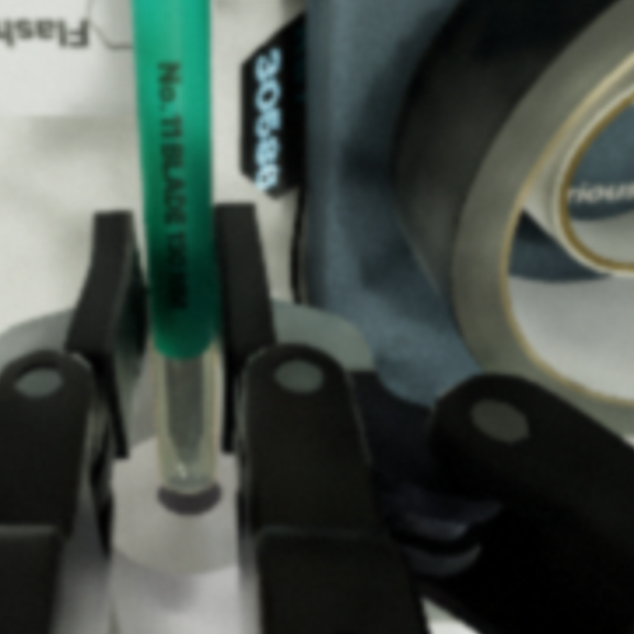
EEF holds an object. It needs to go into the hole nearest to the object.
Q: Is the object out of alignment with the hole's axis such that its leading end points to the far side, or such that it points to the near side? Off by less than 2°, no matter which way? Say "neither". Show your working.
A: If it were straight, the object would be seen about 43° from end-on
It's seen about 38° from end-on
Its back end leans 43 - 38 = 5° to the near side, so its leading end points to the far side
Answer: Far side

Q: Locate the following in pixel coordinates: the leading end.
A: (188, 486)

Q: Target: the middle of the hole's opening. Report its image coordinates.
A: (189, 493)

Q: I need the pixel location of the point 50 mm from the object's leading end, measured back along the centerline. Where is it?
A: (182, 318)

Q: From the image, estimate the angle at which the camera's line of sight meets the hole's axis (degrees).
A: 43°

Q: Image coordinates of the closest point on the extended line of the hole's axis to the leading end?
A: (188, 480)

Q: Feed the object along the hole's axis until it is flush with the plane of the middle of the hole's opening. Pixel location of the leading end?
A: (189, 499)
